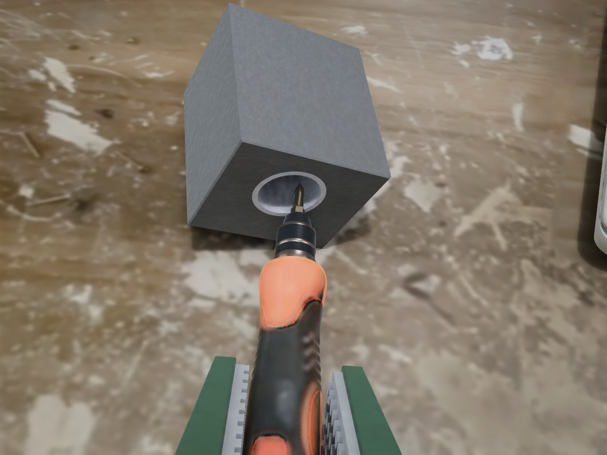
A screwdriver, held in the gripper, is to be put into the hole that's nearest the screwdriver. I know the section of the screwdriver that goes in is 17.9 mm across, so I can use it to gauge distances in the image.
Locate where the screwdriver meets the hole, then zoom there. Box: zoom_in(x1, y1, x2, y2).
zoom_in(100, 60, 420, 380)
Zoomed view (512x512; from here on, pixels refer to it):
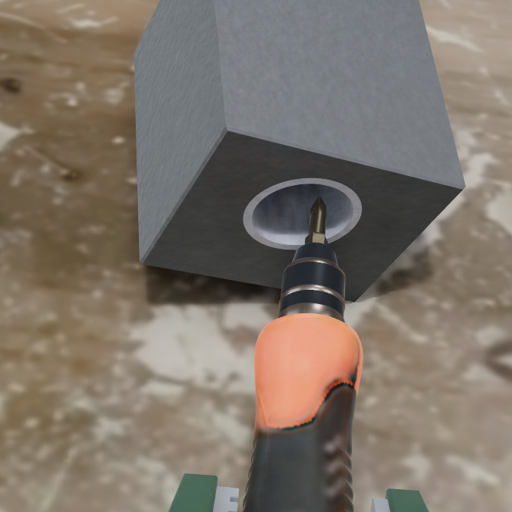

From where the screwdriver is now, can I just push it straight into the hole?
No. Tilt the screwdriver's tail end 9° right and 4° away from the camera, pivoting on its leading end. Shift the screwdriver 3.6 mm left and 5.3 mm away from the camera. Then guide it straight in.

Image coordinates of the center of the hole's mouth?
[302, 215]

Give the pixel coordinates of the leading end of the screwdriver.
[319, 197]

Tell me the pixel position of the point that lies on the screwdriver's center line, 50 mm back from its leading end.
[303, 441]

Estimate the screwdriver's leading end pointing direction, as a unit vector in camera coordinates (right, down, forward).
[0.05, -0.80, 0.60]

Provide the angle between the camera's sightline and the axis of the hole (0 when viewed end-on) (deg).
54°

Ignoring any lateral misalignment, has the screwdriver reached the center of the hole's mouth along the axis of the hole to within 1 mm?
Yes

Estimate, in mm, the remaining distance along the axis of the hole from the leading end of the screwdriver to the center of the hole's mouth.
0.4 mm

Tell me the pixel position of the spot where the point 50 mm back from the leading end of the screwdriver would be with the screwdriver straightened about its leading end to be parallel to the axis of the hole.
[357, 447]

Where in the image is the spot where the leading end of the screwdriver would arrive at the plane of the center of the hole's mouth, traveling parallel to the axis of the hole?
[319, 196]
